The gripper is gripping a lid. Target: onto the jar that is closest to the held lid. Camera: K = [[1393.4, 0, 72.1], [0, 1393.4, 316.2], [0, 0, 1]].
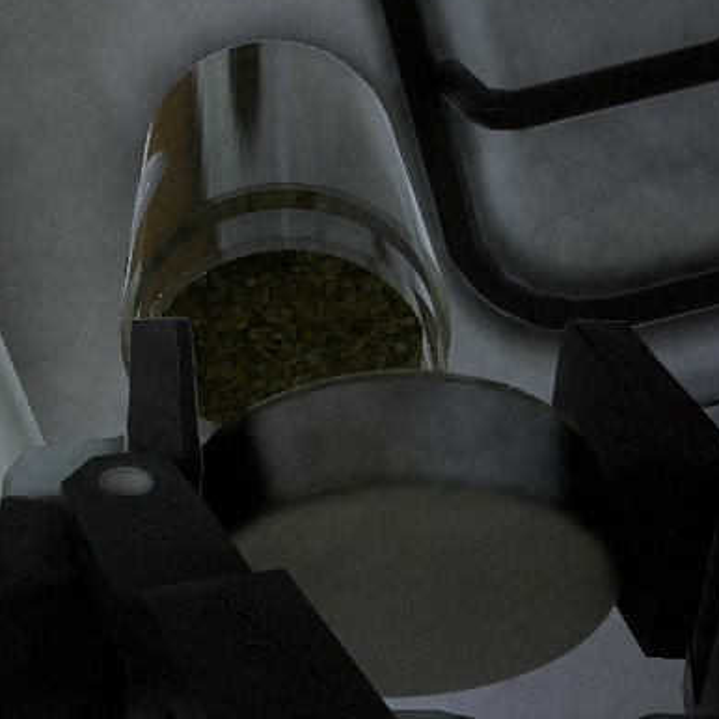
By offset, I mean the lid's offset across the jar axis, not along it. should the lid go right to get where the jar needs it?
no
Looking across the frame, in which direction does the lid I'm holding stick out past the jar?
To the right.
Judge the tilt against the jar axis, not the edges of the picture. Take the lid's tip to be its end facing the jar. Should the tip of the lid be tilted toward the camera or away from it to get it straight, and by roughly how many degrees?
Away from the camera, 23°
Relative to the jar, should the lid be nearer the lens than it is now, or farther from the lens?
Nearer
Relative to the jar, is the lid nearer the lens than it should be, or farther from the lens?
Farther
